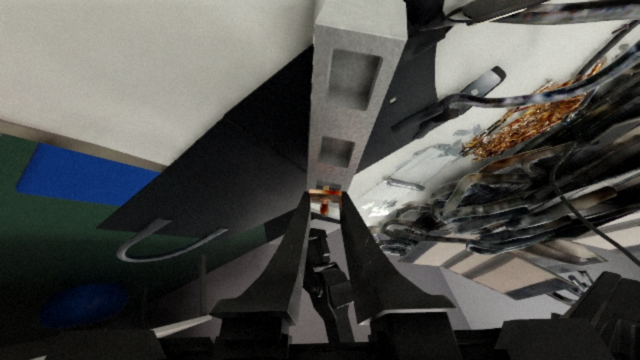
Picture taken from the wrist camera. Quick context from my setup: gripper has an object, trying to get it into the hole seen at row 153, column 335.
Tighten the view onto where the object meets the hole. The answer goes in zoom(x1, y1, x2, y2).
zoom(260, 100, 390, 230)
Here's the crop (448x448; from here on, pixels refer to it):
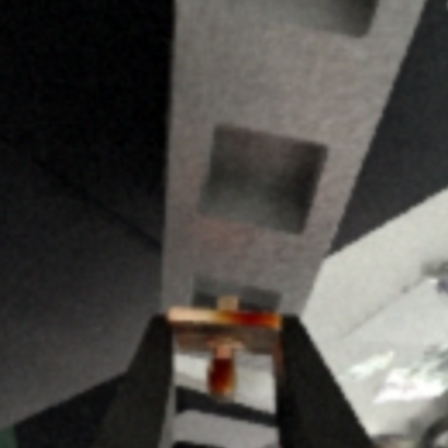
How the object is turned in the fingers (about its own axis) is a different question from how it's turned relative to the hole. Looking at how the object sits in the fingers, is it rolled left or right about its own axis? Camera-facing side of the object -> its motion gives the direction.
Left
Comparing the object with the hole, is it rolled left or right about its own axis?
Left
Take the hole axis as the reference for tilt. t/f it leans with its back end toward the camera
false
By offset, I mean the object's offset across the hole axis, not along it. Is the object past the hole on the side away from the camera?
Yes
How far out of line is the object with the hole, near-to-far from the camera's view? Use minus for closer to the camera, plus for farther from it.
+18.0 mm
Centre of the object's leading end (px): [228, 298]
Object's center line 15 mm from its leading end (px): [222, 376]
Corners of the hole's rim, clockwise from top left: [207, 120], [331, 145], [301, 235], [197, 213]
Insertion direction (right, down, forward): [0.20, -0.82, 0.53]
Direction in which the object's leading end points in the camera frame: [0.08, -0.95, 0.30]
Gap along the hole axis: 14.7 mm
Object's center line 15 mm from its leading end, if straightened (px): [212, 368]
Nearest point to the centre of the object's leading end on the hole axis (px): [244, 247]
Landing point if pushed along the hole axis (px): [241, 238]
